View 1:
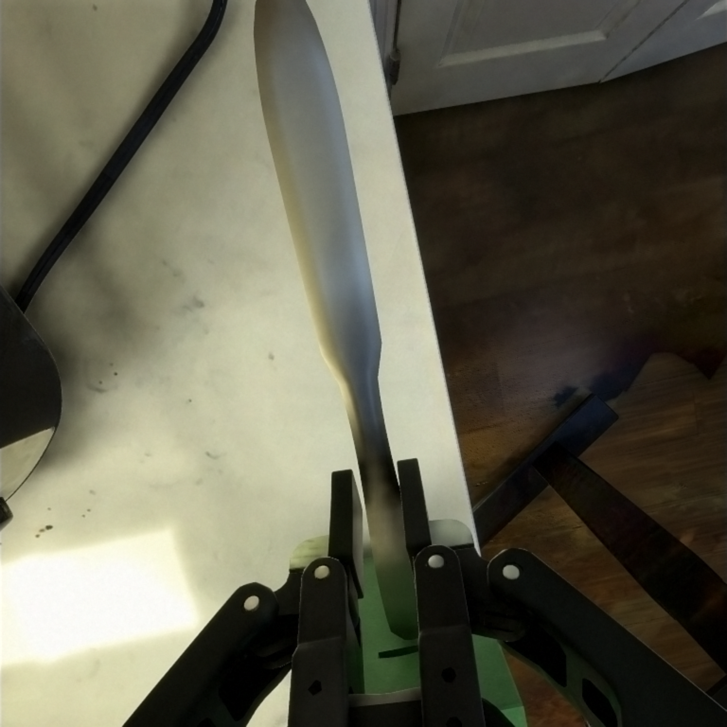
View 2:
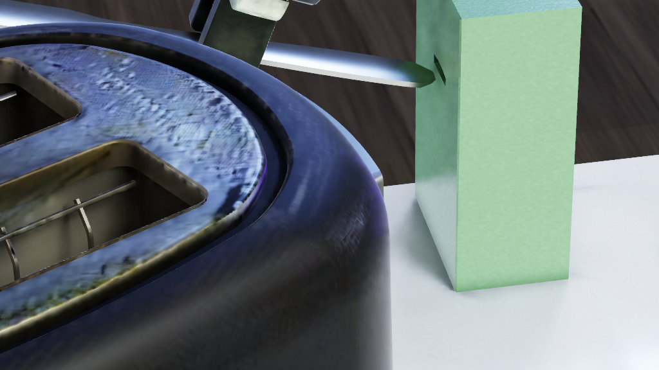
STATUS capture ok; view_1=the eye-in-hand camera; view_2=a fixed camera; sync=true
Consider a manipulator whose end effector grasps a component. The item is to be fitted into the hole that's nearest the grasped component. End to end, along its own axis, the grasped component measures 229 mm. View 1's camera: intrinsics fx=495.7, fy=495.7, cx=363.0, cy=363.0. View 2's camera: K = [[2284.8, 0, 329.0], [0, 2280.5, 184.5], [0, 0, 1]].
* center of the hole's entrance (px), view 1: (400, 652)
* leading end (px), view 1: (411, 637)
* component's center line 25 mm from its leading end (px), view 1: (402, 593)
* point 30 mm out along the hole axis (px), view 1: (385, 585)
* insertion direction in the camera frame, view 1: [0.21, 0.97, 0.14]
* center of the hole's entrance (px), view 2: (439, 69)
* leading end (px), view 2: (433, 76)
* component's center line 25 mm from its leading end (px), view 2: (366, 67)
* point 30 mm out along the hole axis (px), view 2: (356, 77)
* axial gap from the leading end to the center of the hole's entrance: 1.0 mm
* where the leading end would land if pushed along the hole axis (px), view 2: (436, 76)
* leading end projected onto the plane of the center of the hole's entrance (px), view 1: (412, 639)
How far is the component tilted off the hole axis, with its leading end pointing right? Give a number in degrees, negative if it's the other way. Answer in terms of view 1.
0
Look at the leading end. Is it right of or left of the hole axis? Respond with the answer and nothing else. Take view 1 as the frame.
right
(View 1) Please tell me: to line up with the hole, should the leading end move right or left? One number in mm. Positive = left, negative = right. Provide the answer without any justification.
+6.0
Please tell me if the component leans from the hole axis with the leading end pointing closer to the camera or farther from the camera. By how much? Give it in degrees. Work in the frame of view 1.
15° farther
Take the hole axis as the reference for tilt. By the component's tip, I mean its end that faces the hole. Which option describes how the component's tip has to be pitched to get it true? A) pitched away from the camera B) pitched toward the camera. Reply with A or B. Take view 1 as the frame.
B
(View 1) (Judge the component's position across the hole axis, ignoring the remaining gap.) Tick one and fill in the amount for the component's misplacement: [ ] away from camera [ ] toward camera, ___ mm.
Away from camera, 5.7 mm
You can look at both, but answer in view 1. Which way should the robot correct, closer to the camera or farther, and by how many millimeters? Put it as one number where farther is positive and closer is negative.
-5.7 mm
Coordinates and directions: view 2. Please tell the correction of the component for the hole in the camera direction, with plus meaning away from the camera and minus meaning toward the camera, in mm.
-7.8 mm
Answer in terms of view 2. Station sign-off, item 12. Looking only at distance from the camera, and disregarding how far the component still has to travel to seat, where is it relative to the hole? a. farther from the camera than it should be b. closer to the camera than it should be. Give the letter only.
a
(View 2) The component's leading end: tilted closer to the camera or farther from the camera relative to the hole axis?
farther
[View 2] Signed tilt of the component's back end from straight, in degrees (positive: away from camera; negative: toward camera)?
-6°
